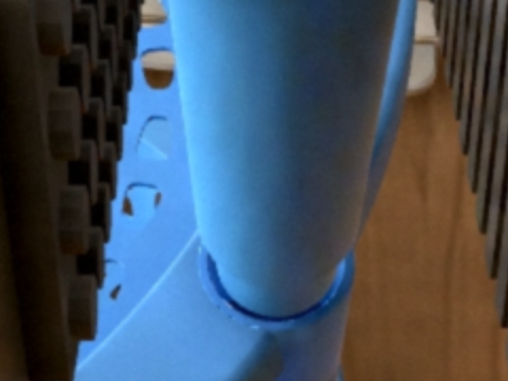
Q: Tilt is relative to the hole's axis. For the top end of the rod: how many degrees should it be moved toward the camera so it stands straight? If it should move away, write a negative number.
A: -8°

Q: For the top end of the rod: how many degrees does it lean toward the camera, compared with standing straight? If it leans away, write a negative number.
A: +8°

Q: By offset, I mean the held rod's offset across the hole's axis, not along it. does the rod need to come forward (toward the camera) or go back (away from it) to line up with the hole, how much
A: back, 1.8 mm
